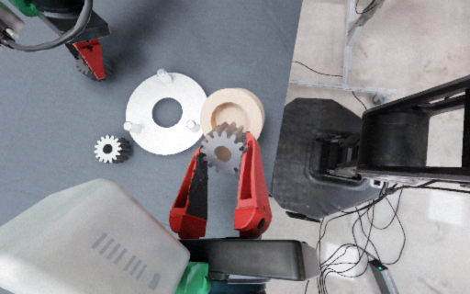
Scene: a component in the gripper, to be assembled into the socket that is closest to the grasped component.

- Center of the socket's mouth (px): (229, 122)
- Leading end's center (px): (232, 142)
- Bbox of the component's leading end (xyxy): [212, 121, 253, 161]
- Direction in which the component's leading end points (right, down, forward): [0.30, -0.42, 0.86]

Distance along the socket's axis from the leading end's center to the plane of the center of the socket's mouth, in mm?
Hard to tell at this size: roughly 13 to 32 mm. A closer look would help.
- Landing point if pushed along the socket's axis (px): (237, 135)

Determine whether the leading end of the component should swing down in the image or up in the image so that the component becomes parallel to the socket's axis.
Down

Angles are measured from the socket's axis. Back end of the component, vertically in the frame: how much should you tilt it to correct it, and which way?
6°, up

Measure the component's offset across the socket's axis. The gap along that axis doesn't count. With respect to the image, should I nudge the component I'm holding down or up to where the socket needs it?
up

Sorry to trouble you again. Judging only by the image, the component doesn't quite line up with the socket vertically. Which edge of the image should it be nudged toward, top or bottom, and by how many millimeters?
Top, 14 mm
